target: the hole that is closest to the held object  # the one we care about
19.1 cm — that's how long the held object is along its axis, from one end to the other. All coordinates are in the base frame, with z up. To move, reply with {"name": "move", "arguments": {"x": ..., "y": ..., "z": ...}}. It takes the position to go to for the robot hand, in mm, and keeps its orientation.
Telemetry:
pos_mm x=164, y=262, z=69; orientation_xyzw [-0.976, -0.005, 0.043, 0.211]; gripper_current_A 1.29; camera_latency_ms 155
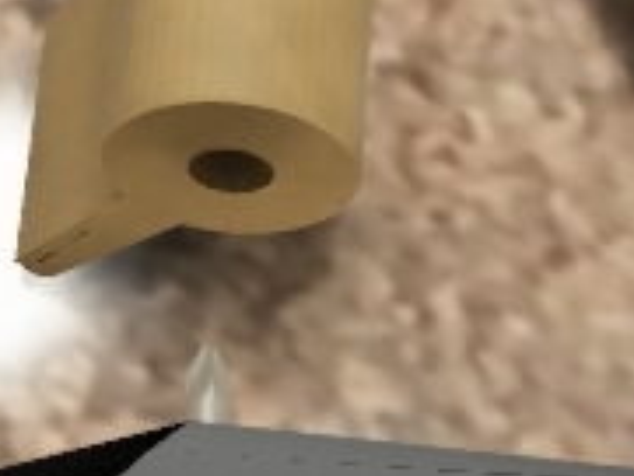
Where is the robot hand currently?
x=164, y=262, z=69
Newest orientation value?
[-0.976, -0.005, 0.043, 0.211]
